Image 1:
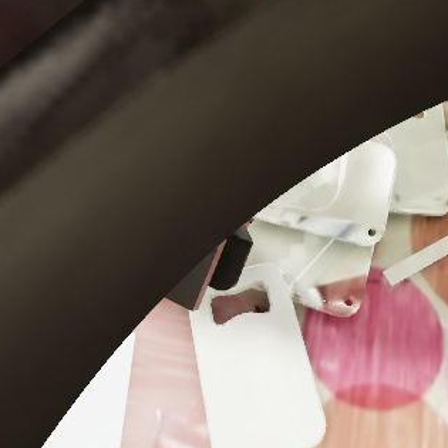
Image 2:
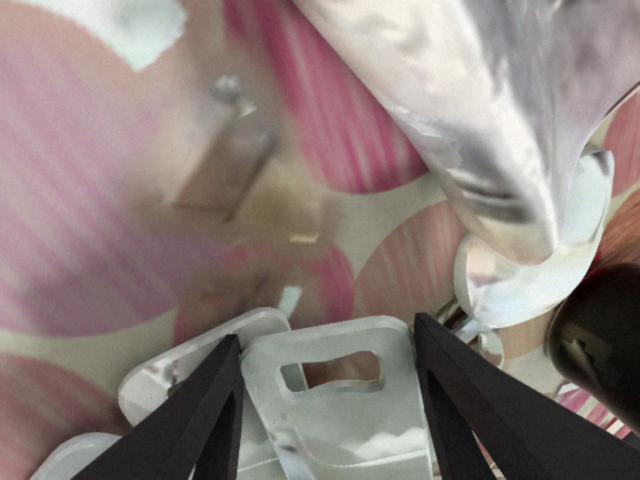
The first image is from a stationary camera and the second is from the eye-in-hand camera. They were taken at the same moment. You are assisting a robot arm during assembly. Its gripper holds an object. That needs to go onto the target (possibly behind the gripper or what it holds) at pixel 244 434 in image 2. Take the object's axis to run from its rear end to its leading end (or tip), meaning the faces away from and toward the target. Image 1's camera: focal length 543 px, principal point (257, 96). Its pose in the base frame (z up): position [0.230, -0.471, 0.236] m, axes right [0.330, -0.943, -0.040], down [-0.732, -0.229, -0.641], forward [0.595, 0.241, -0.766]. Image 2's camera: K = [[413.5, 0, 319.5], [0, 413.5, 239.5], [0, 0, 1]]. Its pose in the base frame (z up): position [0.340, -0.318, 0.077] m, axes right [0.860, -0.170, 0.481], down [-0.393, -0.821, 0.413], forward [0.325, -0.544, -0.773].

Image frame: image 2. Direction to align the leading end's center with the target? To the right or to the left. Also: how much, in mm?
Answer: left, 29.2 mm

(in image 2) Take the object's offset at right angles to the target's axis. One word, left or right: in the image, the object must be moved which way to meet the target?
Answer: left

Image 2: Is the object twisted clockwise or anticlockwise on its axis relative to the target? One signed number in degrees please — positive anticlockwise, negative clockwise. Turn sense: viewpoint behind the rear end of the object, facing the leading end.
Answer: 2

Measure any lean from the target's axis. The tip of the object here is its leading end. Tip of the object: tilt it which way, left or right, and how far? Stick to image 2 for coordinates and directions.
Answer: 27° to the left

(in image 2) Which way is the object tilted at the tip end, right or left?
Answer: Right

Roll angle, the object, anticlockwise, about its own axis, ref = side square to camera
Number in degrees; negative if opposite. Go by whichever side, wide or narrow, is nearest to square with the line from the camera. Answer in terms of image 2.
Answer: 7
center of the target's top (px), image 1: (283, 242)
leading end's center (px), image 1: (305, 179)
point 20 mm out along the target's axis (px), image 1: (282, 223)
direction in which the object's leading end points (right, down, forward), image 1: [0.23, 0.24, 0.94]
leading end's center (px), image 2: (345, 420)
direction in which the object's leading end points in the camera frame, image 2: [-0.02, -0.51, 0.86]
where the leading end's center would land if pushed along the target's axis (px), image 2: (325, 390)
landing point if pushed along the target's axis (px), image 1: (304, 192)

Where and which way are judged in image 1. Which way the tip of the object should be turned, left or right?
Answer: It should be turned to the left.

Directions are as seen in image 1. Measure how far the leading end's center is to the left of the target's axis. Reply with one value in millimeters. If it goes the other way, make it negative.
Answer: -10.1
